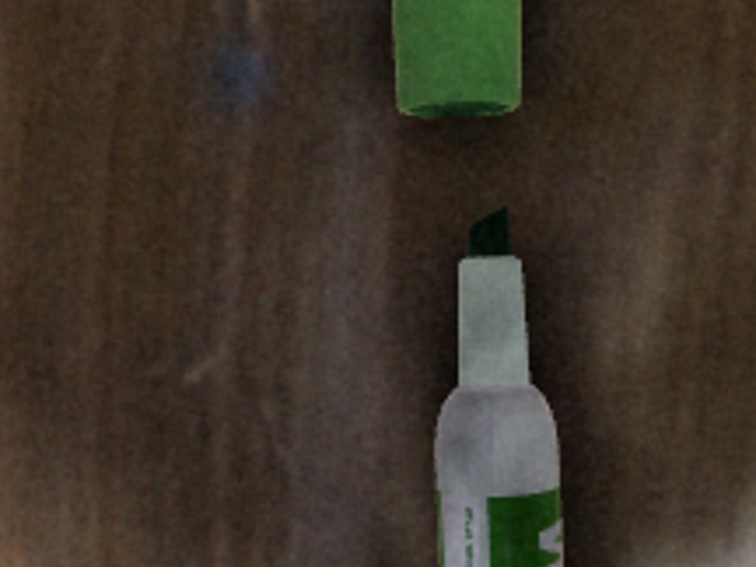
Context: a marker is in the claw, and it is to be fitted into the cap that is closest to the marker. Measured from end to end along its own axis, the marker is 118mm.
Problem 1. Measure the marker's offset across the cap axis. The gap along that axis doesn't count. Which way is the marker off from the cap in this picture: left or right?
right
